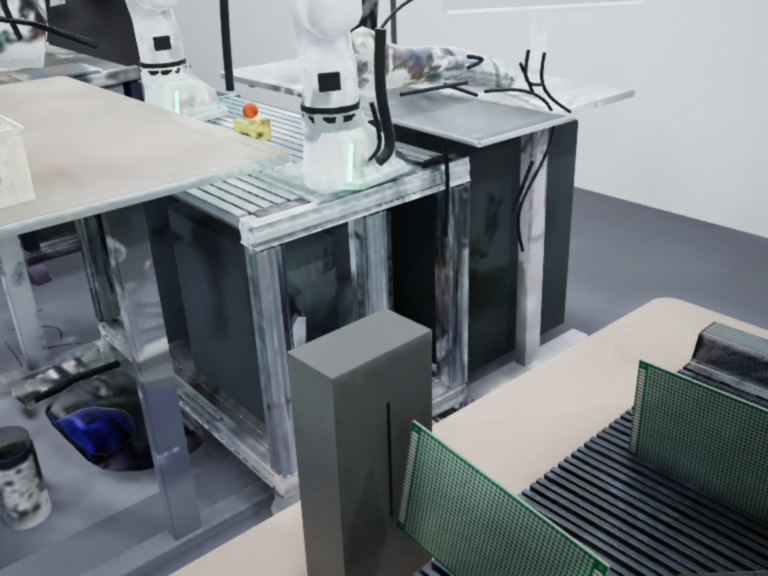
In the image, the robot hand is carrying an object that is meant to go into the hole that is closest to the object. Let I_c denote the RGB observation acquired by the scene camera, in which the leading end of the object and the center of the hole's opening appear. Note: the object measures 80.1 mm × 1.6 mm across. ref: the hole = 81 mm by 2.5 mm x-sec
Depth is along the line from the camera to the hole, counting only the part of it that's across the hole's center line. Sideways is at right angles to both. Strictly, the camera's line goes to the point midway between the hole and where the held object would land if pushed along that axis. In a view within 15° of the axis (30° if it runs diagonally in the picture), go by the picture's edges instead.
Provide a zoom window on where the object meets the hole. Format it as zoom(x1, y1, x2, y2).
zoom(290, 246, 620, 576)
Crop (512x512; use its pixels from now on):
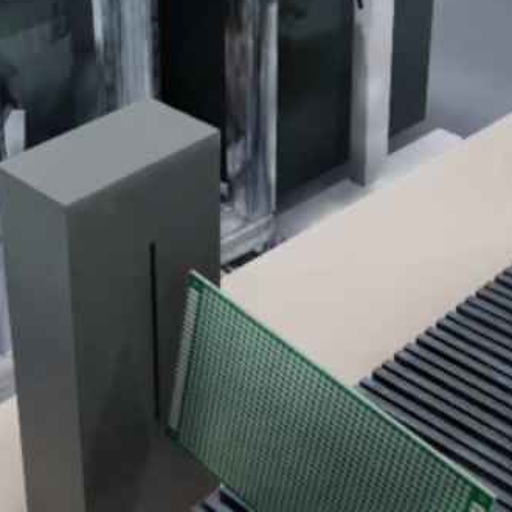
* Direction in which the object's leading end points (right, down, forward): [-0.69, -0.44, 0.57]

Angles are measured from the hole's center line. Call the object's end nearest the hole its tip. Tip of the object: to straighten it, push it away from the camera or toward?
Away

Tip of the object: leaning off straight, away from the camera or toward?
Toward
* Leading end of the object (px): (177, 355)

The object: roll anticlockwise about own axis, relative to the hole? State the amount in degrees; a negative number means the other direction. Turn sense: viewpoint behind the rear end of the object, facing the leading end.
-1
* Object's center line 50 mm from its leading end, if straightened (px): (283, 425)

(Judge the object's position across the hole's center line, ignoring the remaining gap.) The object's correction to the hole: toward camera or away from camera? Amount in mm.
Toward camera, 1.7 mm.
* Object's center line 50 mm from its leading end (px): (284, 441)
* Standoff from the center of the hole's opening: 11.4 mm

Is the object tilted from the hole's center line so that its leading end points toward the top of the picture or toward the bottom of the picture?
Up
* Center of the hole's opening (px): (155, 337)
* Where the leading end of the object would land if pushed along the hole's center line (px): (156, 340)
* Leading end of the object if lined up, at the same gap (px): (177, 351)
